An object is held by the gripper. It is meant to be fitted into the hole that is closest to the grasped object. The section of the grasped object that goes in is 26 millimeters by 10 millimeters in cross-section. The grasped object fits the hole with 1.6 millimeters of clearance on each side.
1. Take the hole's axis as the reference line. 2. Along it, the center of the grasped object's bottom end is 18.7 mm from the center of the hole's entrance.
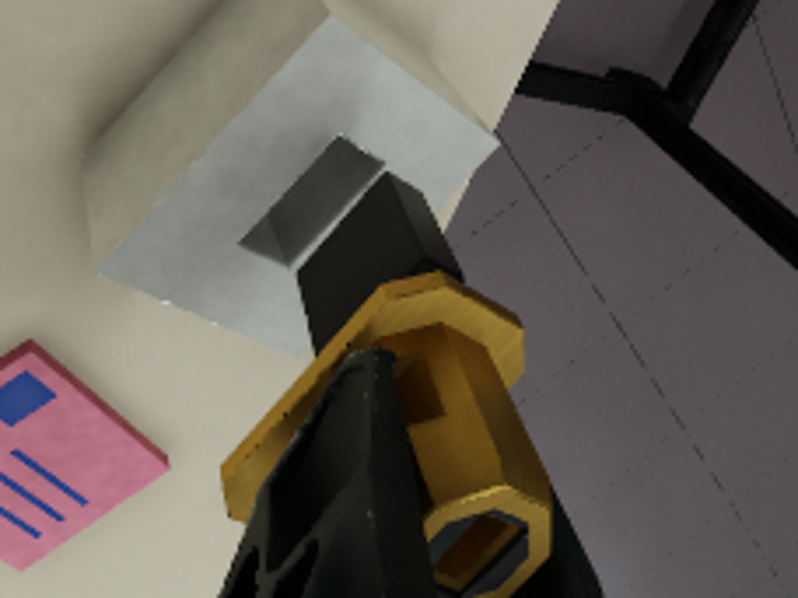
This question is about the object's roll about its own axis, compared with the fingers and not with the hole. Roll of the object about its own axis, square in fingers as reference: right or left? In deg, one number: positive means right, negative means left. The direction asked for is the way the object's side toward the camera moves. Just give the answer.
-1
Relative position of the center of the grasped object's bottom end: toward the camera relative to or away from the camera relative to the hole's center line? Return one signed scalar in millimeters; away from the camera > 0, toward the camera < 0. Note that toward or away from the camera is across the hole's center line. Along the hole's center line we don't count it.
-7.3
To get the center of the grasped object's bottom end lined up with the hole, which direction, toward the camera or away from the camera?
Away
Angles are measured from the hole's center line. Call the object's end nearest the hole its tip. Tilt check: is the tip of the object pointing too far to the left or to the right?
right
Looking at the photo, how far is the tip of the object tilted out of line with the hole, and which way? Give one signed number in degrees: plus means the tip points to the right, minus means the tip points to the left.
6°
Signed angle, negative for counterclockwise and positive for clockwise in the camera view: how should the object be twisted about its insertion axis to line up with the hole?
4°
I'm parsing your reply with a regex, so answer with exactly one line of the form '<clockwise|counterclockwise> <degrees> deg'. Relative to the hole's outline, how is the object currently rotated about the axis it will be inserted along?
counterclockwise 4 deg
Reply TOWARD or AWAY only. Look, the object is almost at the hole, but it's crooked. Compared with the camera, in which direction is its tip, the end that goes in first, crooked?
AWAY
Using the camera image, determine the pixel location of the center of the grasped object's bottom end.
(357, 231)
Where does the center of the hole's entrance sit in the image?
(313, 203)
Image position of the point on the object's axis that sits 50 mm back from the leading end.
(452, 499)
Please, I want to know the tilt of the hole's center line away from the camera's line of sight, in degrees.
45°
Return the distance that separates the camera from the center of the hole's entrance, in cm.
17.6 cm
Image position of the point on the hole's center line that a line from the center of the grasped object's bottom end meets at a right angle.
(345, 270)
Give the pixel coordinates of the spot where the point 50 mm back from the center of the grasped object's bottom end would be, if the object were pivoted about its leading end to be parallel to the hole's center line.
(499, 503)
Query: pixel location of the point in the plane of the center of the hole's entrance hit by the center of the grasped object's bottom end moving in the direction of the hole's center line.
(324, 166)
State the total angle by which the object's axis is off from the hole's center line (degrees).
9°
